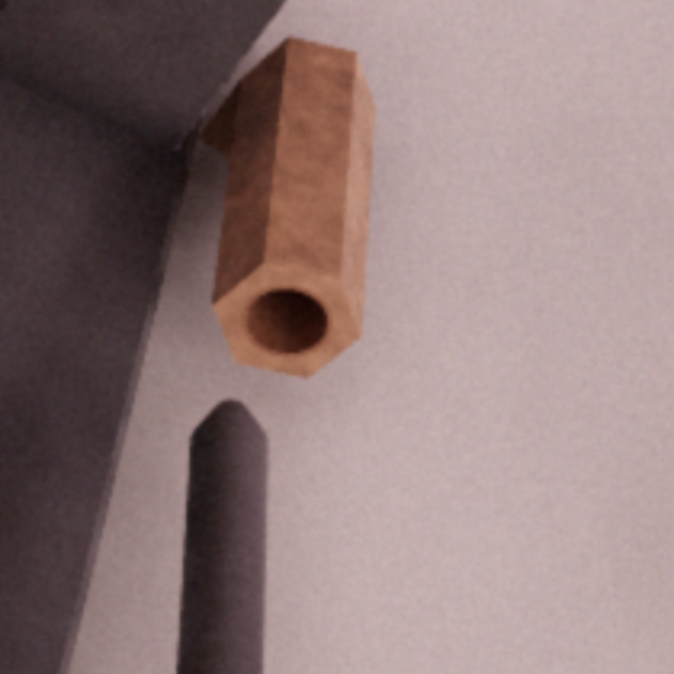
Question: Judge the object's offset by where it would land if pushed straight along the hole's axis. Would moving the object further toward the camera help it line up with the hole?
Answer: No
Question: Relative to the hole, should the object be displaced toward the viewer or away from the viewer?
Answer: Away from the viewer
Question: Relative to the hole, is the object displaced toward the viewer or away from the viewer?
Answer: Toward the viewer
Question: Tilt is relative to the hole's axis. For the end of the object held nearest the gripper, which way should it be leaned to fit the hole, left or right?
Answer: left
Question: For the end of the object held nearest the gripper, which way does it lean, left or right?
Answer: right
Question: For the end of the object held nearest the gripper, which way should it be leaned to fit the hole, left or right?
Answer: left
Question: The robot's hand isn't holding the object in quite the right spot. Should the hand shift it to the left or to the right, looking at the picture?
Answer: It should shift it to the right.
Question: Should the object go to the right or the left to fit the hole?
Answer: It should go to the right.
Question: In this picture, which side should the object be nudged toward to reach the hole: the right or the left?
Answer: It should be nudged toward the right.
